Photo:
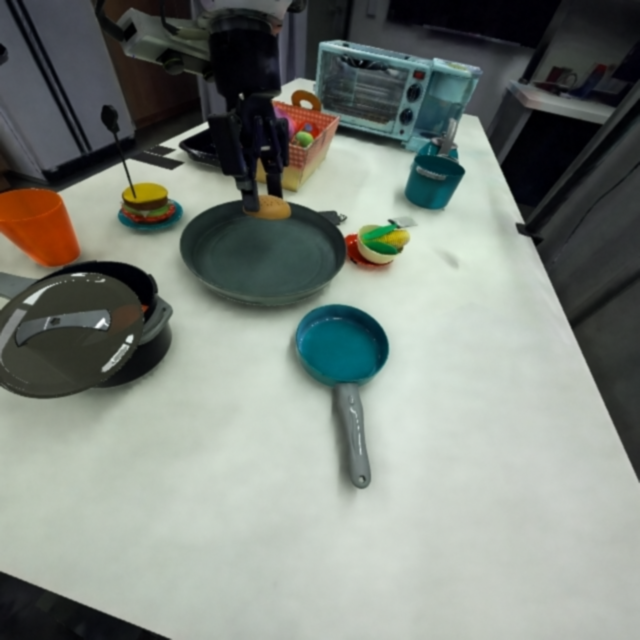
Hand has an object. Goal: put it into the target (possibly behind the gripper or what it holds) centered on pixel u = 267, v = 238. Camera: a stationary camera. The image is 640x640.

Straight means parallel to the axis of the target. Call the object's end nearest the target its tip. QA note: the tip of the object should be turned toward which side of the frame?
Right
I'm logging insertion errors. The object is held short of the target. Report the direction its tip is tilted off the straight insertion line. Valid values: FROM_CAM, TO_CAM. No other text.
TO_CAM
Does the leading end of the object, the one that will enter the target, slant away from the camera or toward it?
toward
